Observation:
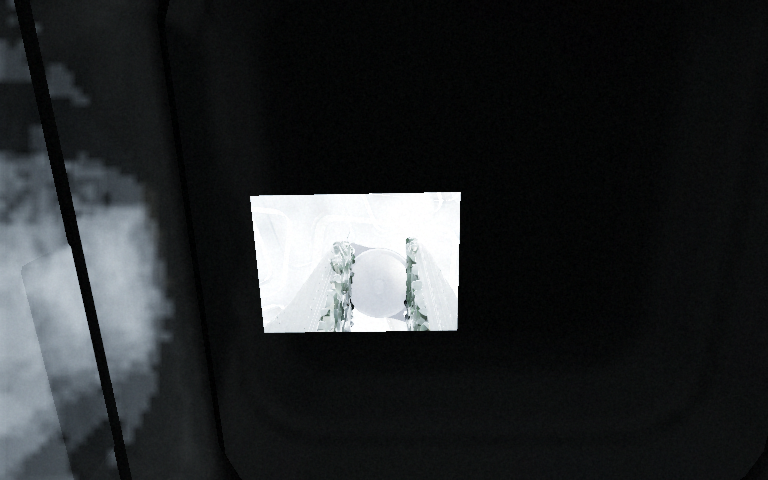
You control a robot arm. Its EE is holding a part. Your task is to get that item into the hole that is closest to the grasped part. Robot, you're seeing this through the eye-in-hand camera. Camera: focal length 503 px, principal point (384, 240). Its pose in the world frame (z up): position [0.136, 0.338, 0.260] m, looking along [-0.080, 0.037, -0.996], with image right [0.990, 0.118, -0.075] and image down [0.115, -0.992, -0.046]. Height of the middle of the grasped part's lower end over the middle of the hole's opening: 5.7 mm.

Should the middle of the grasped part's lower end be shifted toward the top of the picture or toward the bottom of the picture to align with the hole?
up
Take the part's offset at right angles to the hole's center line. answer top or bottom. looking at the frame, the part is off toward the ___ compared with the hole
bottom
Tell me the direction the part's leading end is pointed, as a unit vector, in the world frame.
[-0.09, 0.13, -0.99]
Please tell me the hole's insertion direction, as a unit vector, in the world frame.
[0.00, 0.00, -1.00]
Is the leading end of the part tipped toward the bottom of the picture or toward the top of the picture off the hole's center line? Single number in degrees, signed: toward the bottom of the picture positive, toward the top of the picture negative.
-8.0
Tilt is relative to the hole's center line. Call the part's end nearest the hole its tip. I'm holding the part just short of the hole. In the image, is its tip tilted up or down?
Up
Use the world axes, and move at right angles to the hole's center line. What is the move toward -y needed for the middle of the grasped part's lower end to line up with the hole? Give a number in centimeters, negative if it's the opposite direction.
-0.4
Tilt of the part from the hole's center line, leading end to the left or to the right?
left
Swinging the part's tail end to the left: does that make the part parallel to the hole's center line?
yes
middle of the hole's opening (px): (382, 264)
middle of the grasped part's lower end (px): (379, 281)
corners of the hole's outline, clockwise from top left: (315, 211), (460, 226), (451, 319), (305, 303)
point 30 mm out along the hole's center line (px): (372, 265)
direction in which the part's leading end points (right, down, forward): [0.00, -0.09, 1.00]
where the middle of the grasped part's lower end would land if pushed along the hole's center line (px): (381, 280)
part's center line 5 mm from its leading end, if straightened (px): (377, 281)
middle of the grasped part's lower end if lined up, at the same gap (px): (380, 264)
